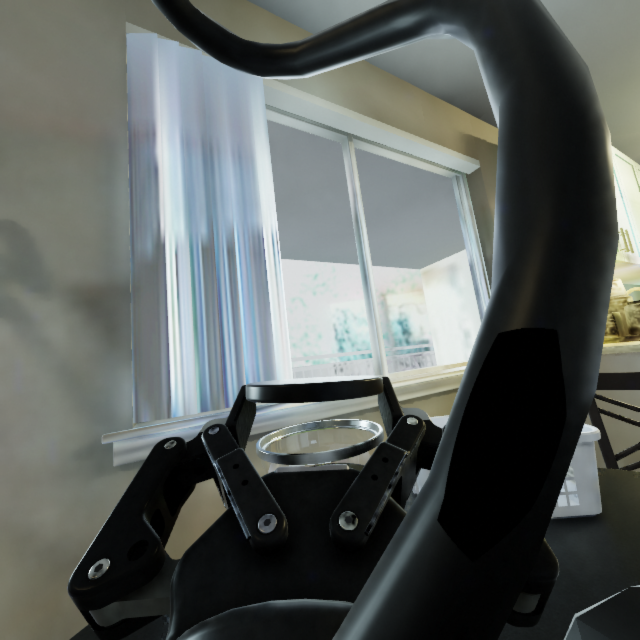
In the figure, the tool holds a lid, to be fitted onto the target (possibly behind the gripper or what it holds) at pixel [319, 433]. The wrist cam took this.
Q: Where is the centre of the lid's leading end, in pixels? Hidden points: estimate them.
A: (315, 394)

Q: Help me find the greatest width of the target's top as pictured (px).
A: 128

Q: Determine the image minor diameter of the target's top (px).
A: 32

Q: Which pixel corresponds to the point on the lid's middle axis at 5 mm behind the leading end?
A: (314, 386)

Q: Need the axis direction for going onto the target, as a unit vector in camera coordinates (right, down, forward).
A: [0.12, 0.98, -0.15]

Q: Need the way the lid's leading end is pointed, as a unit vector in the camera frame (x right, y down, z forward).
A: [0.06, 0.98, -0.17]

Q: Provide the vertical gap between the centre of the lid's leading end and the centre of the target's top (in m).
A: 0.0234

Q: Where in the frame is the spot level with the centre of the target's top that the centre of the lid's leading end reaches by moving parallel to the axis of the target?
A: (319, 434)

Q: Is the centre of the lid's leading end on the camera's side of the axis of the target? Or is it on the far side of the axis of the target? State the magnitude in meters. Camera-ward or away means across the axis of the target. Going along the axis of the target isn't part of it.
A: Unclear from this view: somewhere between 0.0100 m to the camera's side and 0.0010 m to the far side. A closer look or another angle would help.

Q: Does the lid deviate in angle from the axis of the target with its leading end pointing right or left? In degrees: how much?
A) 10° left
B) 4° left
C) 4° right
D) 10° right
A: B

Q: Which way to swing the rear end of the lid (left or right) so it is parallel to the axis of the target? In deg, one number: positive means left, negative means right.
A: 4

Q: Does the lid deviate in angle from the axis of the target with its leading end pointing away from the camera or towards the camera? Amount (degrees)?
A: 1° towards

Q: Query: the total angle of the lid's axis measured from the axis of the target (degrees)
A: 4
